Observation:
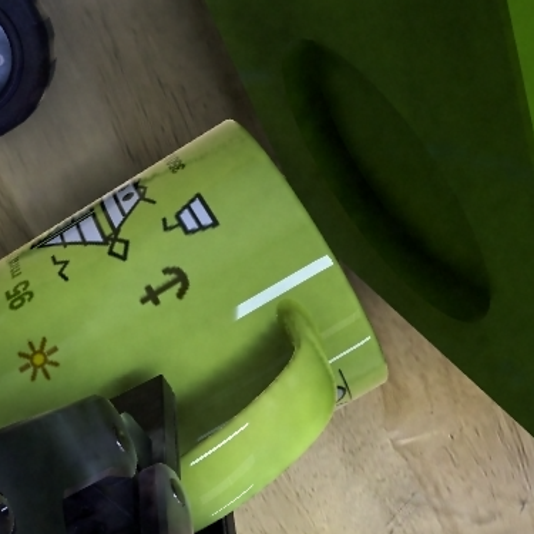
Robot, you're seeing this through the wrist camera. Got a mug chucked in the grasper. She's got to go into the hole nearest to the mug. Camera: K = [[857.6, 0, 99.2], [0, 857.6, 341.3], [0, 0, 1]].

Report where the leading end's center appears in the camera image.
(306, 249)
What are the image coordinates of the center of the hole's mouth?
(377, 185)
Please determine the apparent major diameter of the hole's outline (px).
336 px
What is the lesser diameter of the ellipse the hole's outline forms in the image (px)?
102 px
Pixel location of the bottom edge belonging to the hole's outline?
(472, 323)
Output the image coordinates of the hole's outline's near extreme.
(427, 149)
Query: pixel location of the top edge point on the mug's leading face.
(228, 120)
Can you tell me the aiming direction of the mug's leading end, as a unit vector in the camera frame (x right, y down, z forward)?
[0.85, -0.51, -0.14]
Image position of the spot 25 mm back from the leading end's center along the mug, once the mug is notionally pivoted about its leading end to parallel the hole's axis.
(230, 300)
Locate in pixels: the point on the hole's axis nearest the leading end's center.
(306, 232)
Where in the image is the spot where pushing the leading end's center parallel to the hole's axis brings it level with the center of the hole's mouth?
(373, 204)
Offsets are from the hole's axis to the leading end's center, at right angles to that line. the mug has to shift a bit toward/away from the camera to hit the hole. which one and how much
toward, 13.3 mm
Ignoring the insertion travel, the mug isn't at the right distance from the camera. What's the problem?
It's too far from the camera.
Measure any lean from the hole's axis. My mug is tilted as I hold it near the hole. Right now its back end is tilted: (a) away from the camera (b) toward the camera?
a
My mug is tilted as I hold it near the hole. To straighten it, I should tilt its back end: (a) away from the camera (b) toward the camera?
b
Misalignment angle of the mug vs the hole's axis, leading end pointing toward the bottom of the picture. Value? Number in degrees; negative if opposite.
3
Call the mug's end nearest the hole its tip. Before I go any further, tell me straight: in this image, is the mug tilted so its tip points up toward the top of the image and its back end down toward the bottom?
No
